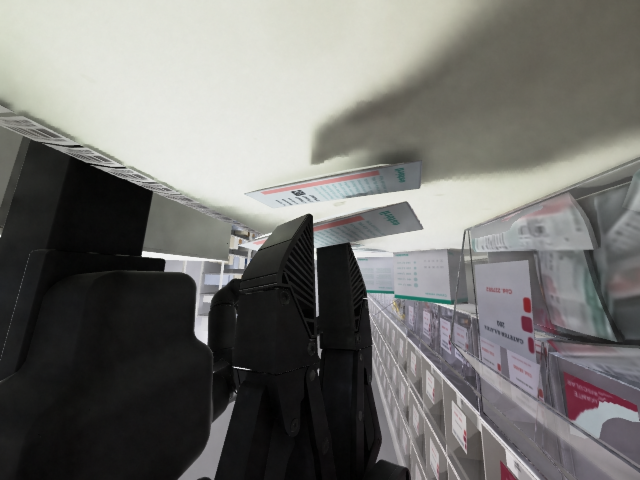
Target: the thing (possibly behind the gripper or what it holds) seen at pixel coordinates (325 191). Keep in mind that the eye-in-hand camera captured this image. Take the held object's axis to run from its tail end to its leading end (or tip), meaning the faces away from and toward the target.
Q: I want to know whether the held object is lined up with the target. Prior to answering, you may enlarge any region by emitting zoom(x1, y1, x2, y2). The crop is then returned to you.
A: zoom(140, 50, 490, 400)
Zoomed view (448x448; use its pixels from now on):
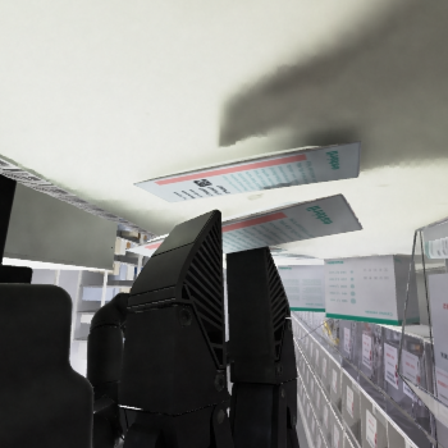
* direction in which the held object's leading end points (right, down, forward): [0.03, -0.95, 0.32]
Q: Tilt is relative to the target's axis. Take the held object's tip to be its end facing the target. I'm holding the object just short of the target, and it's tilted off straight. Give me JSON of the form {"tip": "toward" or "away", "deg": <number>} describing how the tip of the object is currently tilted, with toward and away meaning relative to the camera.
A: {"tip": "away", "deg": 9}
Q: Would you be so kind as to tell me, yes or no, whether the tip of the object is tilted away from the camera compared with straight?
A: Yes
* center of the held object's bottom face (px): (225, 227)
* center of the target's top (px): (237, 181)
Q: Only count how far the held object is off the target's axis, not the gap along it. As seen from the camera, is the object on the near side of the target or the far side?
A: near
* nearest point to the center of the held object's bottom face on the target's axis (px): (236, 229)
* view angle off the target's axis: 66°
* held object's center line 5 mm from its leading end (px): (225, 236)
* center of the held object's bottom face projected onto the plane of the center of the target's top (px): (227, 176)
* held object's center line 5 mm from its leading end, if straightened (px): (225, 236)
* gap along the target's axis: 28.4 mm
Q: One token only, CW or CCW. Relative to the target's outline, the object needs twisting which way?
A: CW
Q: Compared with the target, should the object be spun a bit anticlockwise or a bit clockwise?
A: clockwise
